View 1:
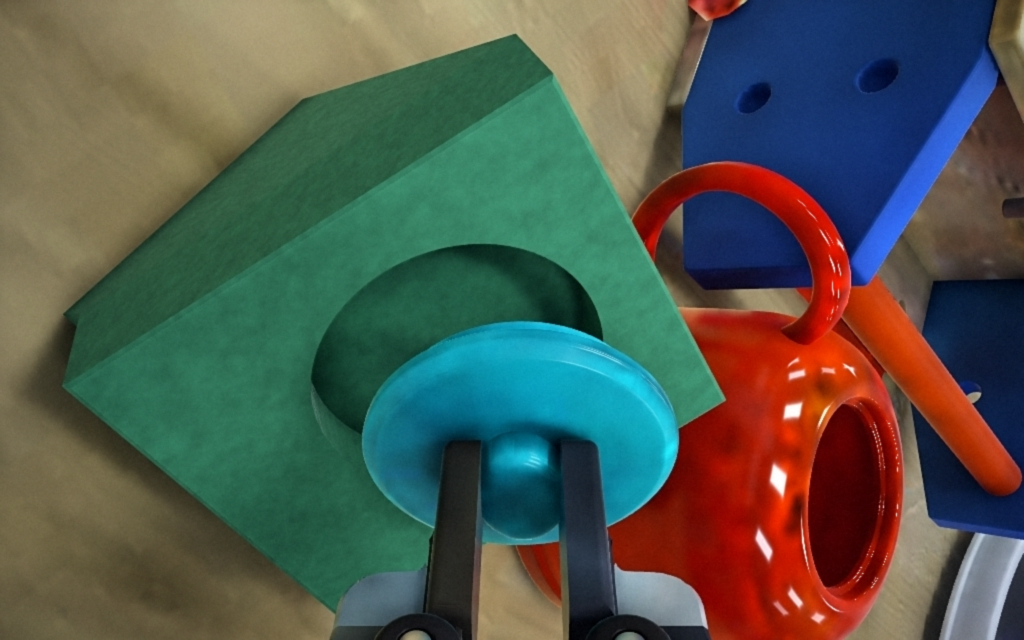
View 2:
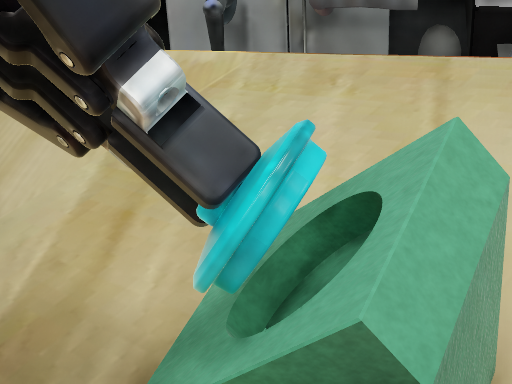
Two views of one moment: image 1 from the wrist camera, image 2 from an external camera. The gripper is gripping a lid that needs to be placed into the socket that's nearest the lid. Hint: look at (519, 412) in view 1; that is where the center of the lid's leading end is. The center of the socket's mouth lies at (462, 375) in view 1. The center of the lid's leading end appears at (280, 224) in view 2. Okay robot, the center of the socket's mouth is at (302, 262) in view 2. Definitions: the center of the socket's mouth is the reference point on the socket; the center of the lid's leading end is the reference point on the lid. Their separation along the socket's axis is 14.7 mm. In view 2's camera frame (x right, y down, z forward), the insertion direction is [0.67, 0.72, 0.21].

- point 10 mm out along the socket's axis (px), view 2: (279, 238)
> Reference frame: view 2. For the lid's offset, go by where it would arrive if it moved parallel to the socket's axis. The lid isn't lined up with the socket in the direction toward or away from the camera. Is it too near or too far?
Too near
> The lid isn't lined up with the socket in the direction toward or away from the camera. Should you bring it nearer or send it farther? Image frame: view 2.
Farther
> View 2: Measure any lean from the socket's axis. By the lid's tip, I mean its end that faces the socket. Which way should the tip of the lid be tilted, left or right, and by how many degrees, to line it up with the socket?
Left, 13 degrees
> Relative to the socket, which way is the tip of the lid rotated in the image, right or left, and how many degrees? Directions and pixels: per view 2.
Right, 13 degrees
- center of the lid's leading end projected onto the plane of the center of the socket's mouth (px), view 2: (314, 261)
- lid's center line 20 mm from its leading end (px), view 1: (519, 498)
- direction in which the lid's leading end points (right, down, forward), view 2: [0.83, 0.56, 0.01]
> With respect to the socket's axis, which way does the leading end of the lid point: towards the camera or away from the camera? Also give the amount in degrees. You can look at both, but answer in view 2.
towards, 11°
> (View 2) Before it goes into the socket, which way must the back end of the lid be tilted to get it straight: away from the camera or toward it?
The back end must be tilted 11° toward the camera.
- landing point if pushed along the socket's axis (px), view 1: (500, 367)
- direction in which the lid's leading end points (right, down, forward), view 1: [0.00, -0.67, 0.75]
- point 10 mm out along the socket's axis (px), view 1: (473, 405)
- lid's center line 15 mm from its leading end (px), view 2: (235, 194)
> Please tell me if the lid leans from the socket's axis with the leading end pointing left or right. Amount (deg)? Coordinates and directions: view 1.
right, 17°
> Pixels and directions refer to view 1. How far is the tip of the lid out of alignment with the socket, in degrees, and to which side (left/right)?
17 degrees, right
